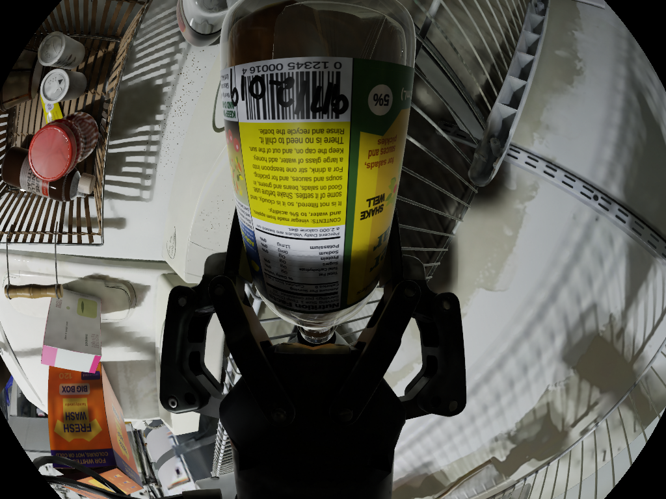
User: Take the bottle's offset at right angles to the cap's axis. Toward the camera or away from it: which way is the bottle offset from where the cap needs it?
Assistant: Toward
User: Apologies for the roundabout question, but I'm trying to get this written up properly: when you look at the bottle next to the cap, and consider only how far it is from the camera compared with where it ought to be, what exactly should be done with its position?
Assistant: Move it farther from the camera
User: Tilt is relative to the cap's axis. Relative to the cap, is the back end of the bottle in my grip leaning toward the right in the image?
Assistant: No
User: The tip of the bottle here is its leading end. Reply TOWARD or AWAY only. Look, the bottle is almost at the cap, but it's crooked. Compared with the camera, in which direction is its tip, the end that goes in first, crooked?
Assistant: AWAY
